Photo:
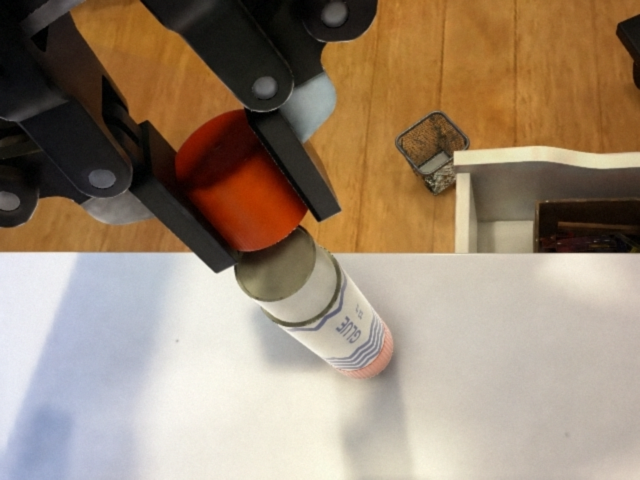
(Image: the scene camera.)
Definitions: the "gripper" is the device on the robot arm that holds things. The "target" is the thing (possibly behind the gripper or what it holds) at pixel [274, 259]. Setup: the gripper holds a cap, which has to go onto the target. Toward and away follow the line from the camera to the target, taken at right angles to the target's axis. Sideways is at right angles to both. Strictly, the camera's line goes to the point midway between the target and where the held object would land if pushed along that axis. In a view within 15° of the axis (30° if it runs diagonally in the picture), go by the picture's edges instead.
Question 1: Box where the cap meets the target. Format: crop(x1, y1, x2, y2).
crop(160, 110, 410, 360)
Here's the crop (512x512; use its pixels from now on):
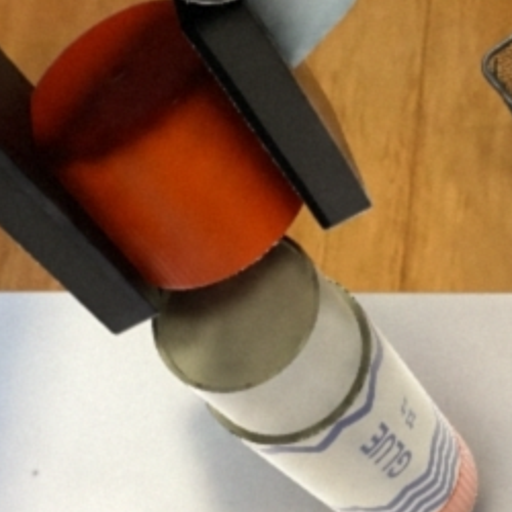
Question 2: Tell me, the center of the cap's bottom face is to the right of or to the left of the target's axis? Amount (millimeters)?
right, 7.3 mm
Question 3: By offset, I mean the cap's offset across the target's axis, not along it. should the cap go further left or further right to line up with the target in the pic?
further left
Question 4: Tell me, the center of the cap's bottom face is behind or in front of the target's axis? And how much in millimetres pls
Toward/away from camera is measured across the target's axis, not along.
behind, 8.8 mm
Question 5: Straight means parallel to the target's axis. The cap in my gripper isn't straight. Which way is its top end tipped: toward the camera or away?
Away from the camera.
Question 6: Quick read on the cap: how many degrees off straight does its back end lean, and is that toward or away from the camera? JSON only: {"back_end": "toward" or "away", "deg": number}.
{"back_end": "away", "deg": 17}
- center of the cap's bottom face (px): (217, 205)
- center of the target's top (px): (234, 306)
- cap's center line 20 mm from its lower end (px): (135, 99)
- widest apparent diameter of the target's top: 181 px
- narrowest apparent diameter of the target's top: 153 px
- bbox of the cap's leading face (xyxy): [128, 127, 311, 290]
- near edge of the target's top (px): (288, 366)
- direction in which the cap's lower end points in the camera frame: [0.43, 0.60, 0.68]
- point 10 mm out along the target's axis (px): (204, 277)
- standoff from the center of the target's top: 6.7 mm
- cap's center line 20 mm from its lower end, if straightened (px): (152, 130)
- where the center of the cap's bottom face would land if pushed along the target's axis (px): (236, 227)
